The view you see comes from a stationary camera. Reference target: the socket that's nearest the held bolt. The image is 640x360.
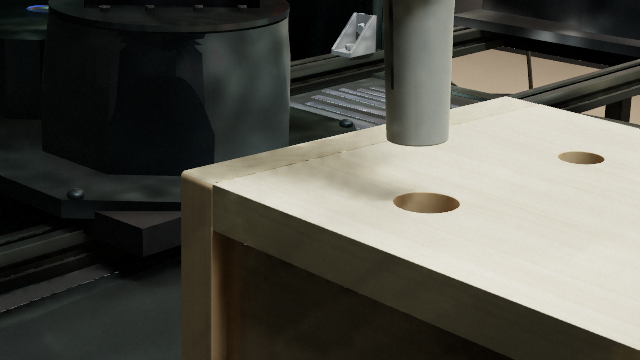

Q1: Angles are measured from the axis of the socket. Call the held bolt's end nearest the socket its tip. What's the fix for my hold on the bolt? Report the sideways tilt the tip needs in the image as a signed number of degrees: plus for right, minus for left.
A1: -2°
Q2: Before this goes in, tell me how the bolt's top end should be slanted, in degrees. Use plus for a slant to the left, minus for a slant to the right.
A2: -2°
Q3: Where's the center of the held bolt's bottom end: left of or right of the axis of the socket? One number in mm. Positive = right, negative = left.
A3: -3
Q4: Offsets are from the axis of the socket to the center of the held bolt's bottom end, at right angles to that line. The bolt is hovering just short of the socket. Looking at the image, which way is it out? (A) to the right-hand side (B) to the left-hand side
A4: B
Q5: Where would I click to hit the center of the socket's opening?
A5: (426, 202)
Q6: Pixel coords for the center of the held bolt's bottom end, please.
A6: (417, 139)
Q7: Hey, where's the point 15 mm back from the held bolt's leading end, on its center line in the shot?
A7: (417, 75)
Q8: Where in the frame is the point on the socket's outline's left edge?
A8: (393, 201)
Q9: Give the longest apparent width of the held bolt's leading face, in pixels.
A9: 63
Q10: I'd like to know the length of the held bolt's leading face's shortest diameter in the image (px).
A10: 16
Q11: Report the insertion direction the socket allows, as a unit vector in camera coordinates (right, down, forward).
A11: [-0.02, 0.95, 0.30]
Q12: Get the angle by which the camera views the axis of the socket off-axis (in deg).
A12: 71
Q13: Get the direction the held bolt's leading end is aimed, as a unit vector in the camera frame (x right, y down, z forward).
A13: [0.01, 0.96, 0.28]
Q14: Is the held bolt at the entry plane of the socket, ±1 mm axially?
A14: No
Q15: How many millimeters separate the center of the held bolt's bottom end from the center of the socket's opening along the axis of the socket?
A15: 15 mm
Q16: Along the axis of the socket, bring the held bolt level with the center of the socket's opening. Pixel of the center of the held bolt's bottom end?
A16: (414, 202)
